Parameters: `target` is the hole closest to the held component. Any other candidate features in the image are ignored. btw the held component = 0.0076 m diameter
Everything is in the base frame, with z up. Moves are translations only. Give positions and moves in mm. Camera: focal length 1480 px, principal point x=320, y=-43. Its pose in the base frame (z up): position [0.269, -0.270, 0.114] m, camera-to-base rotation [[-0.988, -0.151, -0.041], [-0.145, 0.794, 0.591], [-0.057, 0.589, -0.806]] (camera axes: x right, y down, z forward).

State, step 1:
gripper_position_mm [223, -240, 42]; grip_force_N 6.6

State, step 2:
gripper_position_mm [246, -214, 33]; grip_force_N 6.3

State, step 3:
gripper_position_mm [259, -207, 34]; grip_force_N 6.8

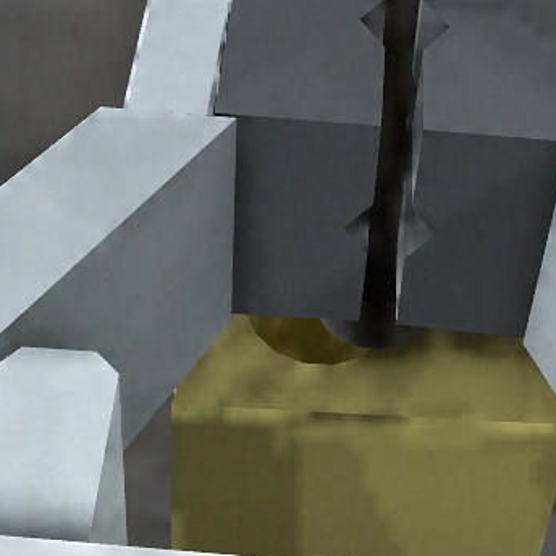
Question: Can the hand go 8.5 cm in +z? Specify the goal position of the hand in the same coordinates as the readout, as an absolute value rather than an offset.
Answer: [259, -207, 119]
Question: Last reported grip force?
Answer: 6.8 N
